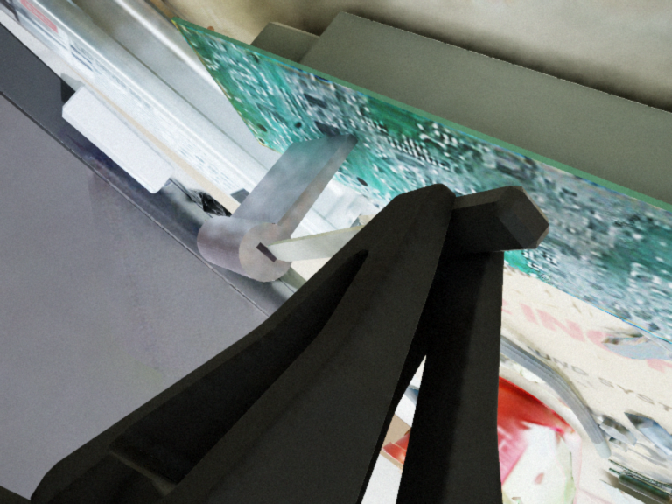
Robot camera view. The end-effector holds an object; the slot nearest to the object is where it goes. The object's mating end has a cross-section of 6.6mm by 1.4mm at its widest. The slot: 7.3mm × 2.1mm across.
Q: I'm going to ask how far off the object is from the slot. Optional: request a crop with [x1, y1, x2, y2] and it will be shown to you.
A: [230, 210, 330, 310]
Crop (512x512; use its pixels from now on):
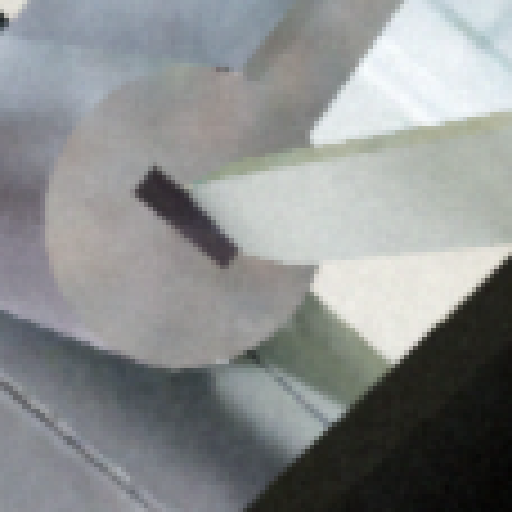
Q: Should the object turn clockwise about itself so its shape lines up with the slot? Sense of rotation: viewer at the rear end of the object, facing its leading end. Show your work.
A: Across its leading end, its midline runs from (183, 186) to (249, 254)
Matched to the slot, that would run from (179, 191) to (253, 249)
So it's rolled about 7° clockwise
So: no
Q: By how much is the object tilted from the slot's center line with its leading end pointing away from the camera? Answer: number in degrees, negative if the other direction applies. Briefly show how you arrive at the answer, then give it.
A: If it were straight, the object would be seen about 21° from end-on
It's seen about 18° from end-on
Its rear end leans 21 - 18 = 3° nearer to the camera, so its leading end points further from the camera
So: 3
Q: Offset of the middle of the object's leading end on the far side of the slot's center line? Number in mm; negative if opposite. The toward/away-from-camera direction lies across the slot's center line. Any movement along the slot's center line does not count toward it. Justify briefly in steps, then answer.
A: Leading end at (216, 220), slot at (189, 217)
Gap along the axis ≈ 3.2 mm
Pushed straight in, it lands at (197, 215)
Its miss has a component of 7.1 px further from the camera
Scale that way ≈ 16.35 px/mm
Offset = 7.1 / 16.35 = 0.4 mm
So: 0.4
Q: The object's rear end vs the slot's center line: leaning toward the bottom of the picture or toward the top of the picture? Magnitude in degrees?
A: 7 degrees up
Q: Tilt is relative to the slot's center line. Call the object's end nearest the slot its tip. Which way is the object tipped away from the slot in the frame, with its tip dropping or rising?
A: dropping
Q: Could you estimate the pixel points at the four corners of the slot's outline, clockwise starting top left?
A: (154, 164), (246, 241), (224, 270), (132, 193)
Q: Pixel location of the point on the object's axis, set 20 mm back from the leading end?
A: (339, 203)
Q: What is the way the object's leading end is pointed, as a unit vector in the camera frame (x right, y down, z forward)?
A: [-0.40, 0.05, 0.91]
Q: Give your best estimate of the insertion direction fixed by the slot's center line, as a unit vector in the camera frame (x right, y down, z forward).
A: [-0.43, -0.09, 0.90]
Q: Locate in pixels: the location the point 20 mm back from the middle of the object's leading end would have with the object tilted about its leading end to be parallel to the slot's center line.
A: (350, 255)
